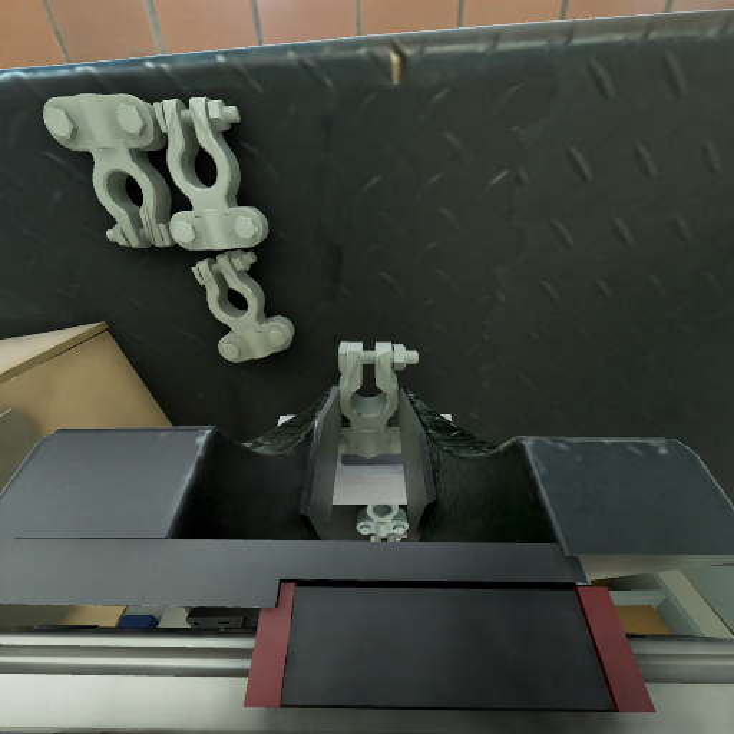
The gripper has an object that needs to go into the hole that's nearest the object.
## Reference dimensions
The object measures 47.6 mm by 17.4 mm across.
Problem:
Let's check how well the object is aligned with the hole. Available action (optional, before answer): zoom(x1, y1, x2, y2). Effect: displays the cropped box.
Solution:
zoom(270, 260, 510, 500)
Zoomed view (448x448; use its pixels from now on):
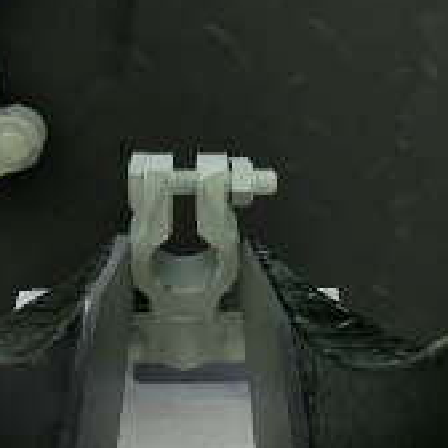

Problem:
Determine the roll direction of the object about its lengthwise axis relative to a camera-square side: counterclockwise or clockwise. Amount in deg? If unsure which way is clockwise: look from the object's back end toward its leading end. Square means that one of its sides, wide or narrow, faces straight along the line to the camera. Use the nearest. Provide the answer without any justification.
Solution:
counterclockwise, 1°

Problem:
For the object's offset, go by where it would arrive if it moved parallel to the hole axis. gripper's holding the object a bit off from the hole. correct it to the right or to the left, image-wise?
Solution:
to the right

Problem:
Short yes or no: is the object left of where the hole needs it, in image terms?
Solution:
Yes

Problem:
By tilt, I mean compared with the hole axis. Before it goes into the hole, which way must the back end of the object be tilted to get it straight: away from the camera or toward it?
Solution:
The back end must be tilted 13° toward the camera.

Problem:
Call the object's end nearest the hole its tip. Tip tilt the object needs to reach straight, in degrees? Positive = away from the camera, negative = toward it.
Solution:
+13°
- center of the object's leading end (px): (183, 348)
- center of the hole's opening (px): (209, 353)
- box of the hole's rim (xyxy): [124, 326, 295, 383]
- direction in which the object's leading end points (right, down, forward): [0.00, 0.85, 0.53]
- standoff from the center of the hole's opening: 4.6 mm
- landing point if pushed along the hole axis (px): (183, 356)
